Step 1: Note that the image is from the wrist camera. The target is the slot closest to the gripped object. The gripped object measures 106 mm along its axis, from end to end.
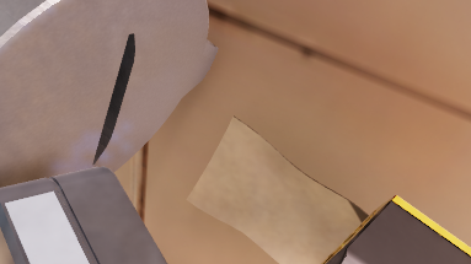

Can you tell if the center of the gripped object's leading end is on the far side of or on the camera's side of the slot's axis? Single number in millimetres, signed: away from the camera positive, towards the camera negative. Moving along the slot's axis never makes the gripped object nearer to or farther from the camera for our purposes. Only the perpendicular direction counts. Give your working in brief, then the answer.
Leading end at [208, 159], slot at [115, 106]
Gap along the axis ≈ 29.7 mm
Pushed straight in, it lands at [154, 118]
Its miss has a component of 36.6 px away from the camera
Scale that way ≈ 1.08 px/mm
Offset = 36.6 / 1.08 = 33.9 mm
Answer: 33.9
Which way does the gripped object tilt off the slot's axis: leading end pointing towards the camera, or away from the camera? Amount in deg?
0°
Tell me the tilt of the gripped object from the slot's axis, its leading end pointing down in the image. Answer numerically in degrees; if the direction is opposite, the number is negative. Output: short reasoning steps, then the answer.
Leading end at [208, 159]
50 mm back along its center line: [298, 226]
If it were straight, that would be at [298, 226]
The difference has a component of 0.6 px up in the image
At about 2.26 px/mm, that's 0.6 / 2.26 = 0.3 mm
Its rear end leans asin(0.3 / 50) = 0° that way
Answer: 0
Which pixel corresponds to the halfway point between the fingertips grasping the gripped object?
[345, 249]
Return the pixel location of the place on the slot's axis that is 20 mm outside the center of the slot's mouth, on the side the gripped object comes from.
[163, 143]
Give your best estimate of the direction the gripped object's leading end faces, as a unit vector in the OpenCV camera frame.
[-0.80, -0.60, -0.04]
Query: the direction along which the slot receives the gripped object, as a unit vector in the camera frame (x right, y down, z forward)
[-0.79, -0.61, -0.03]
